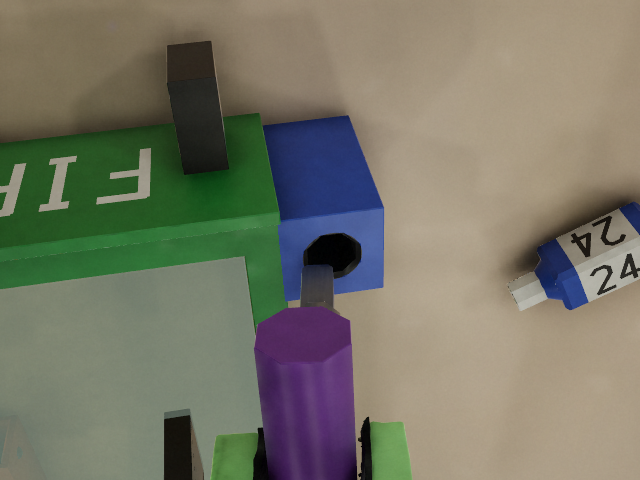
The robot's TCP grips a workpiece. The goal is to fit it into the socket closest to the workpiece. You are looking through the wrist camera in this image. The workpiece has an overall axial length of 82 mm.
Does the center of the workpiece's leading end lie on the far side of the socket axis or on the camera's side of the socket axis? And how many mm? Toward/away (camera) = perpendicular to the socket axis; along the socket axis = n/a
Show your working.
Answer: Leading end at (318, 274), socket at (332, 256)
Gap along the axis ≈ 3.9 mm
Pushed straight in, it lands at (315, 264)
Its miss has a component of 3.8 px away from the camera
Scale that way ≈ 2.85 px/mm
Offset = 3.8 / 2.85 = 1.3 mm
Final answer: Far side, 1.3 mm
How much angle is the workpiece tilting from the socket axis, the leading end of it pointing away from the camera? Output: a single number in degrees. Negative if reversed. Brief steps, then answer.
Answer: If it were straight, the workpiece would be seen about 42° from end-on
It's seen about 31° from end-on
Its tail end leans 42 - 31 = 11° towards the camera, so its leading end points away from the camera
Final answer: 11
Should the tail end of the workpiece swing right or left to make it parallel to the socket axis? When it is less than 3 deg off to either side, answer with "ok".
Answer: Right
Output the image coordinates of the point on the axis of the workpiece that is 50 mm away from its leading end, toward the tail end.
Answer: (316, 400)
